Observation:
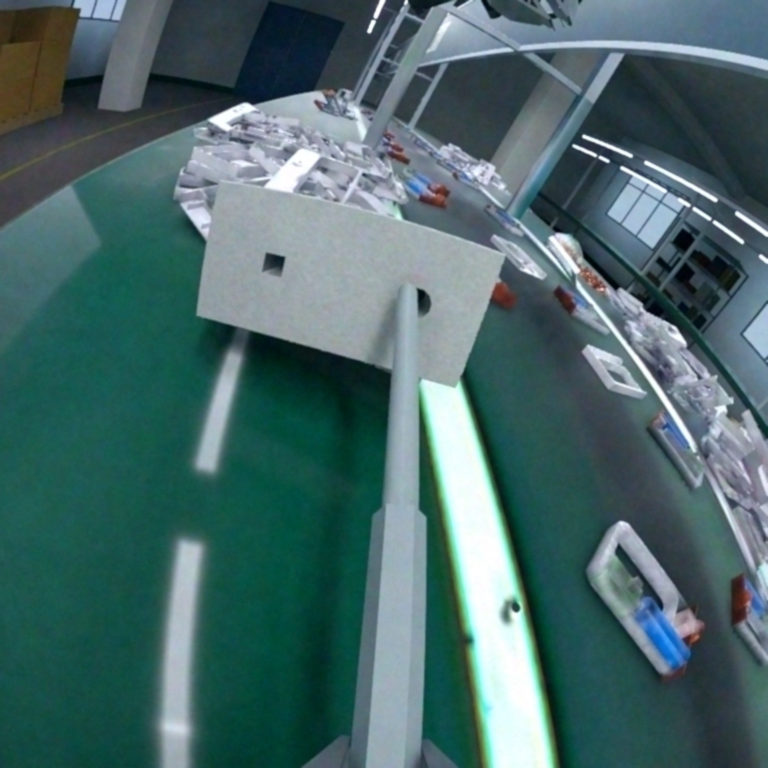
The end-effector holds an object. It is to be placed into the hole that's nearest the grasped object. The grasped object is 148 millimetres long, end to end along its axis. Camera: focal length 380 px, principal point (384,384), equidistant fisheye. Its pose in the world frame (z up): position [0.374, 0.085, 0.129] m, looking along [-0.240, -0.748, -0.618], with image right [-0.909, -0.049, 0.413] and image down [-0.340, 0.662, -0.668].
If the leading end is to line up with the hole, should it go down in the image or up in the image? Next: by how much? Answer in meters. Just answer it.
down, 0.0057 m
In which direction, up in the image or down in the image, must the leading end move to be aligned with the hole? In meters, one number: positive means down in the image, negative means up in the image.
+0.0057
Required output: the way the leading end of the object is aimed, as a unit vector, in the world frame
[-0.02, -1.00, 0.00]
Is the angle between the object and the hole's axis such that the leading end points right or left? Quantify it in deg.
right, 1 degree
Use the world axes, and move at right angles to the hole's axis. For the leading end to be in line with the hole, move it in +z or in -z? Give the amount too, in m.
-z, 0.0035 m
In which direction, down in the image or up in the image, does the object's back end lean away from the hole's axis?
down
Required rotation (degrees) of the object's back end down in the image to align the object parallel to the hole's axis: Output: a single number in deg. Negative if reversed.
-17
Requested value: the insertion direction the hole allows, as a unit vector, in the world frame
[-0.12, -0.95, -0.28]
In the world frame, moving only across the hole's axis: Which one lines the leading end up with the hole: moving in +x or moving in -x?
-x
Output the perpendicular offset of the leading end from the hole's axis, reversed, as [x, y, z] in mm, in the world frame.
[-5.3, 1.7, -3.5]
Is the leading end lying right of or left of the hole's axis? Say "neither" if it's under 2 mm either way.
left
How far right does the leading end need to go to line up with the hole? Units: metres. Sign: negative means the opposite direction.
+0.0033
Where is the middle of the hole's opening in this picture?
(415,303)
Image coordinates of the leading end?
(407,291)
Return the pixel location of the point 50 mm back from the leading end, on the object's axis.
(404,381)
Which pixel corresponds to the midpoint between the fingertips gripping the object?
(384,747)
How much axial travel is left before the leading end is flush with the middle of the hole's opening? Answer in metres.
Can't tell exactly when looking along the axis: probably 0.0000 to 0.0140 m. A side view would settle it.
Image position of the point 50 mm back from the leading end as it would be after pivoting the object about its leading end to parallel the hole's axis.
(410,328)
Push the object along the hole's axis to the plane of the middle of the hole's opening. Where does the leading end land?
(407,288)
